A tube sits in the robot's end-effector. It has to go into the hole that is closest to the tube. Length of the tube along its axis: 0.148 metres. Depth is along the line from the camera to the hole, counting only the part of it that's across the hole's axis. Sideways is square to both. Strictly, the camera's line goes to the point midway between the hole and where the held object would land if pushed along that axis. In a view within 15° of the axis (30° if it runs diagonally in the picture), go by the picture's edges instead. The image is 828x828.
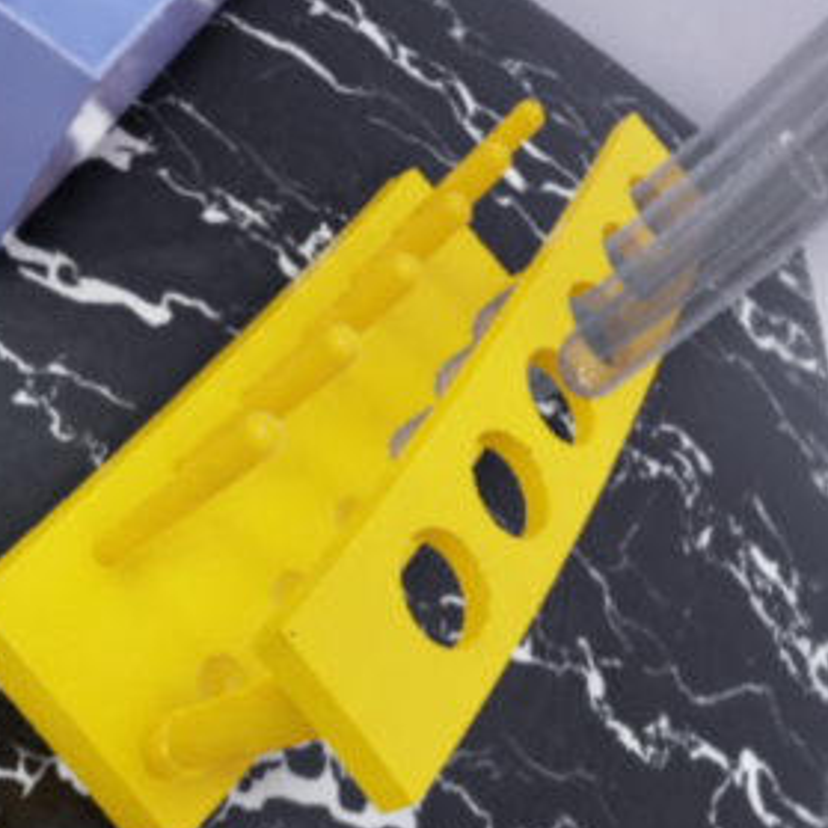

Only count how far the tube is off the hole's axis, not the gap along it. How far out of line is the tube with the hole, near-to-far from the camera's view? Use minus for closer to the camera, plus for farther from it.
+2.9 mm
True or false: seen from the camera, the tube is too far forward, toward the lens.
False
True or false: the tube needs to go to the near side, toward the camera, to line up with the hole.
True
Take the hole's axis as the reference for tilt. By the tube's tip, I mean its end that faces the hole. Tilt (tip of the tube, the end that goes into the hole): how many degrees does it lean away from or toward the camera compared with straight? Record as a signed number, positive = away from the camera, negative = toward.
2°
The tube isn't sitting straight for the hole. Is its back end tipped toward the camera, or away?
Toward
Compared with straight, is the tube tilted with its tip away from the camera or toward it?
It's tilted with its tip away from the camera.
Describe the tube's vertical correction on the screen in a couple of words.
Move it down
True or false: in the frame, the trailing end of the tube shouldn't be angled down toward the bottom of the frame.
False
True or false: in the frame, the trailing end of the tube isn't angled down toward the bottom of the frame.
True
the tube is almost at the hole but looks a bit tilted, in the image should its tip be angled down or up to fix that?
its tip should be angled up.
